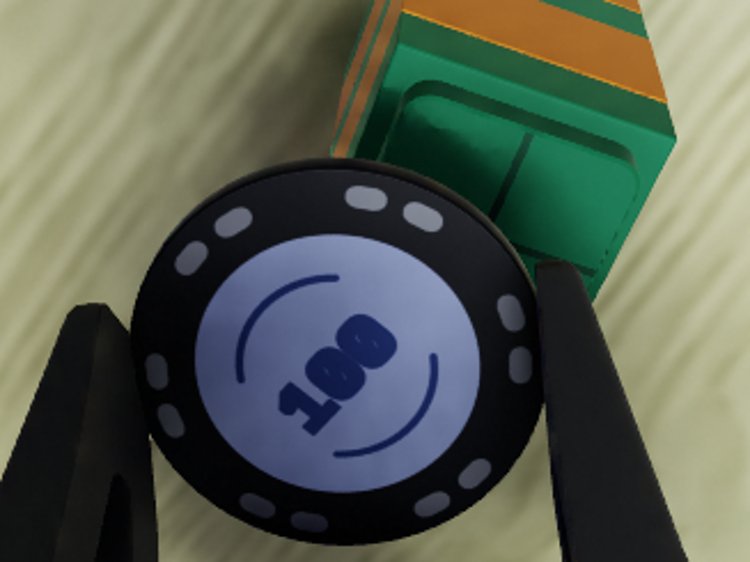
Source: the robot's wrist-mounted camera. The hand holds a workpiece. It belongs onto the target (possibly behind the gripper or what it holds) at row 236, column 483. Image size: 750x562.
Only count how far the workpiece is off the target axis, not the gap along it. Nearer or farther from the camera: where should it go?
nearer

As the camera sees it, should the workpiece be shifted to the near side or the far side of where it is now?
the near side

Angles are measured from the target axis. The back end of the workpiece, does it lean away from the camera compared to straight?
No

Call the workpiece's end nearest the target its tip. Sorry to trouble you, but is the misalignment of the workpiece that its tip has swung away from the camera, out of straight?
Yes

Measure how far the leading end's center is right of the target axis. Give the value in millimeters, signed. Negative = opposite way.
-14.0

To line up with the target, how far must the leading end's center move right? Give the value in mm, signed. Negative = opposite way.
14.0

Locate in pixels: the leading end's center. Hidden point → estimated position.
[337, 353]

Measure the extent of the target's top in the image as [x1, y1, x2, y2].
[327, 87, 651, 370]

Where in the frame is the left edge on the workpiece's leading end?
[134, 339]

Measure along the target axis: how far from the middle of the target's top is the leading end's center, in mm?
21.7 mm

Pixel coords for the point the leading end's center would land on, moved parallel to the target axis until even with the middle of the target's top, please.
[353, 245]
